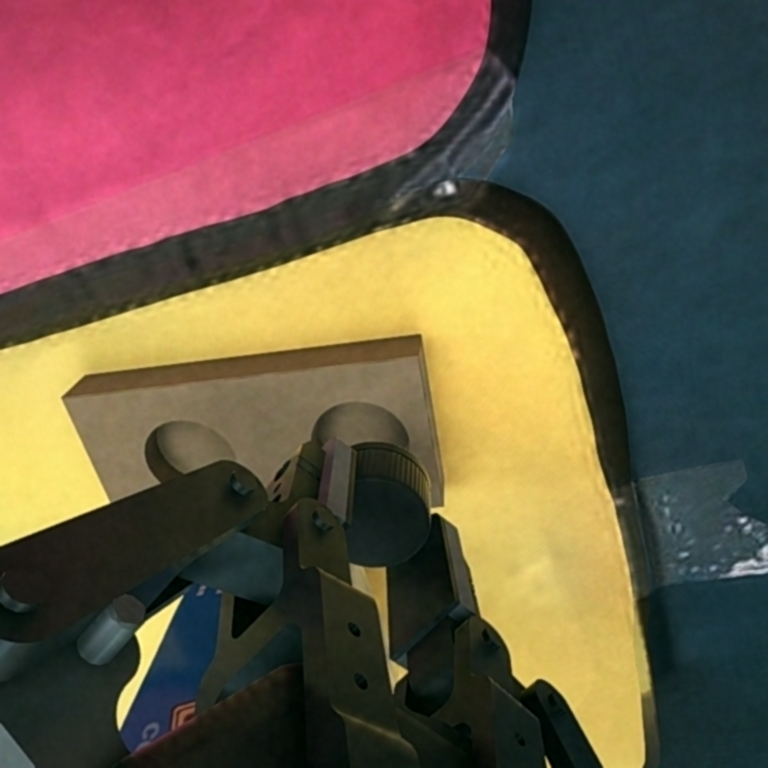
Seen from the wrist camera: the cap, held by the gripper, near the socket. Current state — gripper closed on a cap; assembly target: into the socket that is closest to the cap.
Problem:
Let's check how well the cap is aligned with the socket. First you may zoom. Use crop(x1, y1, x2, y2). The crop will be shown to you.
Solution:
crop(270, 300, 520, 550)
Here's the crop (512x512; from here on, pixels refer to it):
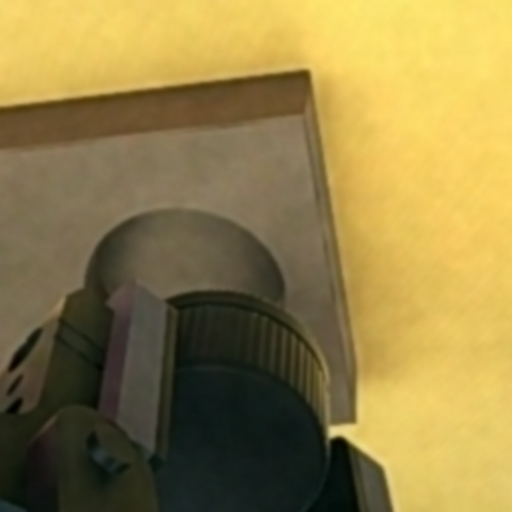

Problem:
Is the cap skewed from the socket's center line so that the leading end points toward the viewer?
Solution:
no

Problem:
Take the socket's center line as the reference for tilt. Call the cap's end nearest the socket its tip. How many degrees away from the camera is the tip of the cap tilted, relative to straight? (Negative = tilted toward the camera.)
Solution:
3°

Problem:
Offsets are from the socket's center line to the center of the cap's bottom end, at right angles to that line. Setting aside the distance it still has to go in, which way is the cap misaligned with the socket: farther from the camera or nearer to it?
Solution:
Nearer

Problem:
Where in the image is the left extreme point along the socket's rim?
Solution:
[84, 276]

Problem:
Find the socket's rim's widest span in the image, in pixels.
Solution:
203 px

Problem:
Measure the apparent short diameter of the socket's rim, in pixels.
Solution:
167 px

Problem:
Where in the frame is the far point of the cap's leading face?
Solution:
[200, 468]

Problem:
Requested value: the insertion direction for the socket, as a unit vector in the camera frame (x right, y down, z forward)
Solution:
[0.09, -0.48, 0.87]

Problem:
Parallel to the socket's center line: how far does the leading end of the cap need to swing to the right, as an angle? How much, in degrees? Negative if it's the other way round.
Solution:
2

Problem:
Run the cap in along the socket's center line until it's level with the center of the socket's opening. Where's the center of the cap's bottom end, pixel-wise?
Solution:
[236, 268]

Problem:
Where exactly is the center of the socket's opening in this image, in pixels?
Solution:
[184, 295]

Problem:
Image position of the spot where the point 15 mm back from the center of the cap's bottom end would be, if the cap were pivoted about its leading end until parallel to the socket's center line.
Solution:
[206, 455]
